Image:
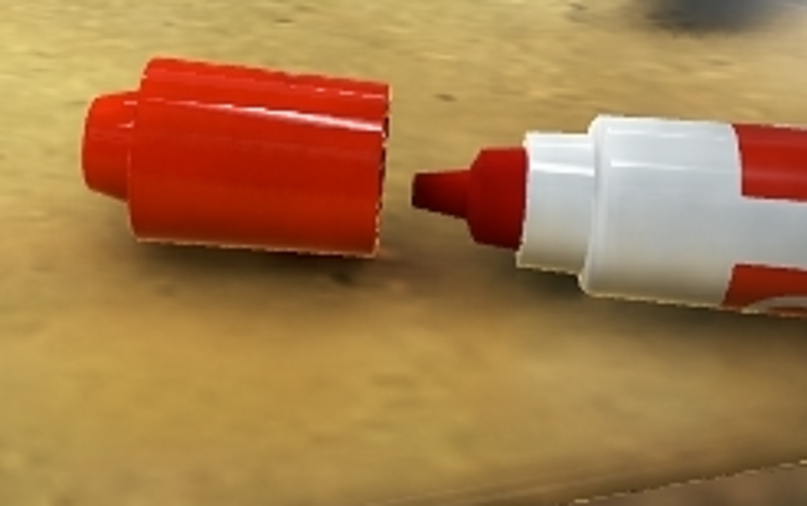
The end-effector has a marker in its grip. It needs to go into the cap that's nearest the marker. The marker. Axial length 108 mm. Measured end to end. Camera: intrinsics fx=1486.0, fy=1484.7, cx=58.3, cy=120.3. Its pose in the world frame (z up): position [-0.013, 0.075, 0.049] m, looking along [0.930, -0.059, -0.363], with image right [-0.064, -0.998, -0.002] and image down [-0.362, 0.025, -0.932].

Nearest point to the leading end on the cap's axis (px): (414, 173)
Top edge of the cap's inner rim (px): (389, 98)
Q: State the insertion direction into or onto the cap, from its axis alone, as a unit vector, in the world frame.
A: [0.31, 0.95, 0.00]
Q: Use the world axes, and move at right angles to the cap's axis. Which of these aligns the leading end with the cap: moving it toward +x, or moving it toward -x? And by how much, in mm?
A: -x, 0.5 mm
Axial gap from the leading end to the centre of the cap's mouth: 2.8 mm
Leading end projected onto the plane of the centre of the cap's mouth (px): (381, 187)
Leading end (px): (412, 190)
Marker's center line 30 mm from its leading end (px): (753, 217)
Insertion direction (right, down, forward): [-0.97, -0.09, 0.23]
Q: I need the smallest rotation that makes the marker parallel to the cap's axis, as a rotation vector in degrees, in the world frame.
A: [1, 0, 0]
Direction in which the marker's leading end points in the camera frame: [-0.97, -0.07, 0.23]
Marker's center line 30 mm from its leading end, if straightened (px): (752, 222)
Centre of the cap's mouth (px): (383, 170)
